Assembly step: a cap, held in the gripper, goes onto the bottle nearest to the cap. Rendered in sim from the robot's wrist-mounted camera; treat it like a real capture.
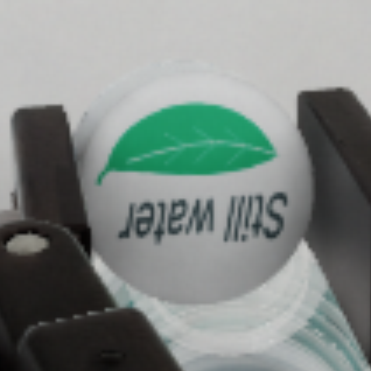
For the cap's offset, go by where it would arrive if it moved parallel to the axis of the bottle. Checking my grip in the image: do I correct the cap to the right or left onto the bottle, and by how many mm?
Right, 5.3 mm
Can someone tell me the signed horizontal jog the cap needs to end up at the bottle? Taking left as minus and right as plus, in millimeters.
+5.3 mm
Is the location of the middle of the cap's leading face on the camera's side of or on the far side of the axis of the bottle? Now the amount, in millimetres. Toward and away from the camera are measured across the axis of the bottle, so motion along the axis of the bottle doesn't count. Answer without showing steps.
Far side, 2.2 mm
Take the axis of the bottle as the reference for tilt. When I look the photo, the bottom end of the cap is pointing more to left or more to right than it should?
left
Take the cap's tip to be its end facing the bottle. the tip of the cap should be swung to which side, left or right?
right
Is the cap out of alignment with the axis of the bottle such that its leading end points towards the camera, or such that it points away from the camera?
Away
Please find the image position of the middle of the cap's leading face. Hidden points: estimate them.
(180, 174)
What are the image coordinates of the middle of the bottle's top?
(221, 212)
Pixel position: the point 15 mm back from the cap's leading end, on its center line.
(196, 188)
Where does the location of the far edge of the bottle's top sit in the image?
(213, 133)
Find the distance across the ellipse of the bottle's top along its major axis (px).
177 px
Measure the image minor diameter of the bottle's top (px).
162 px
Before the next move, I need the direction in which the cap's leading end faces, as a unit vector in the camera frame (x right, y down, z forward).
[0.01, -0.02, 1.00]
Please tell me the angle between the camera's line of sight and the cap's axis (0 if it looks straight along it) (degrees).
11 degrees
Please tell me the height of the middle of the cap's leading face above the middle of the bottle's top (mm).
10.0 mm
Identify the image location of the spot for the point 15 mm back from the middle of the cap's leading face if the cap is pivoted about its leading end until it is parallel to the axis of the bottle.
(174, 130)
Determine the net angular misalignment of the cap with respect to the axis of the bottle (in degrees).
32 degrees
